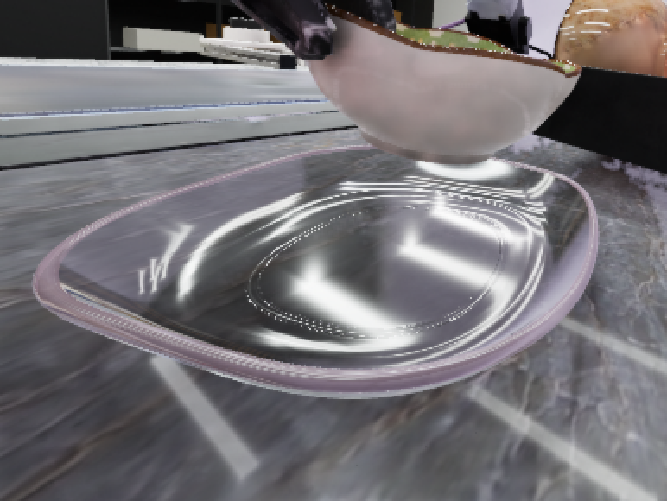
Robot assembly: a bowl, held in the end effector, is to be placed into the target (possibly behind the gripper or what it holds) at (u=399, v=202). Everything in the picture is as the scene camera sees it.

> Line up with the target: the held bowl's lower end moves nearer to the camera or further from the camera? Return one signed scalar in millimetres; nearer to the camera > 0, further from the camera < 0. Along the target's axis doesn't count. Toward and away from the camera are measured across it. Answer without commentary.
10

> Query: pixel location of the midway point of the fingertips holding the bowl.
(336, 52)

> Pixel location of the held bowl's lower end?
(431, 139)

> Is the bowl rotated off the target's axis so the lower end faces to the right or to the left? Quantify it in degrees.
Left, 8°

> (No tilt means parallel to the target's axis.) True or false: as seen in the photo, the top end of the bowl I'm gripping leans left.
False

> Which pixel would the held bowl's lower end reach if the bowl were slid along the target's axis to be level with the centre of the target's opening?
(428, 191)

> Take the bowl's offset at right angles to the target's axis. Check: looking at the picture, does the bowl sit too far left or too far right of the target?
Too far right

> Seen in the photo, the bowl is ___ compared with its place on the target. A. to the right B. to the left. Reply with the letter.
A

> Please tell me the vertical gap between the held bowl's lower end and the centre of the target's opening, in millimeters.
21 mm

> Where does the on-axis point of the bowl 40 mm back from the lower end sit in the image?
(454, 38)

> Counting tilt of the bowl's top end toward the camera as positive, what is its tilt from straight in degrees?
5°

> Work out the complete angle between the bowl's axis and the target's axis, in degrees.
9°
